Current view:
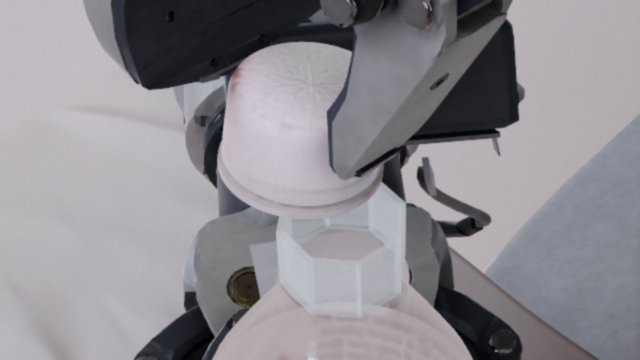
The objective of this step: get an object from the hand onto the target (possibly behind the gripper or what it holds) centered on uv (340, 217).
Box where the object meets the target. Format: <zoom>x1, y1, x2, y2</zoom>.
<zoom>200, 0, 510, 310</zoom>
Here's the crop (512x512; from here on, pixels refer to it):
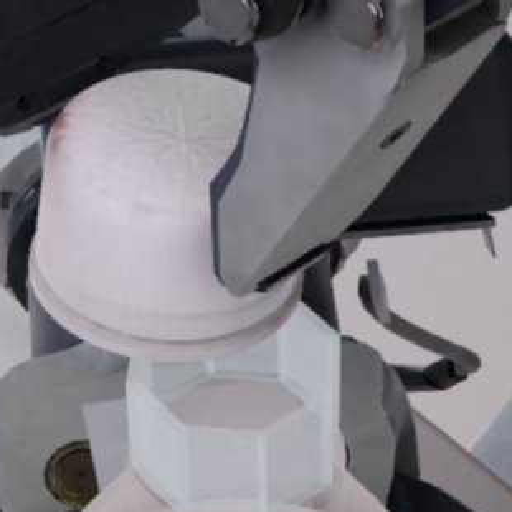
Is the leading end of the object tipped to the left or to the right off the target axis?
left
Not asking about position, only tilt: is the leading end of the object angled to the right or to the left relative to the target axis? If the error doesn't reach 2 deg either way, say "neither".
left
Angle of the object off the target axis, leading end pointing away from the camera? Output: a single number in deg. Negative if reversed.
-6
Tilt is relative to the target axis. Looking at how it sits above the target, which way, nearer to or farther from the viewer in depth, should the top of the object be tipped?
Toward the viewer
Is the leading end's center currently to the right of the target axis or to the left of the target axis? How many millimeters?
7.8 mm left
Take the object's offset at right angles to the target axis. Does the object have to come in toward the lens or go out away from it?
in
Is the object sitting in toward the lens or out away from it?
out
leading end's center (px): (166, 271)
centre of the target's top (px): (232, 358)
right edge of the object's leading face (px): (302, 277)
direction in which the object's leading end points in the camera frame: [-0.08, 0.76, 0.64]
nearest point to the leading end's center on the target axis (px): (231, 301)
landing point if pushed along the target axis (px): (168, 328)
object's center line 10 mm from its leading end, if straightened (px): (163, 211)
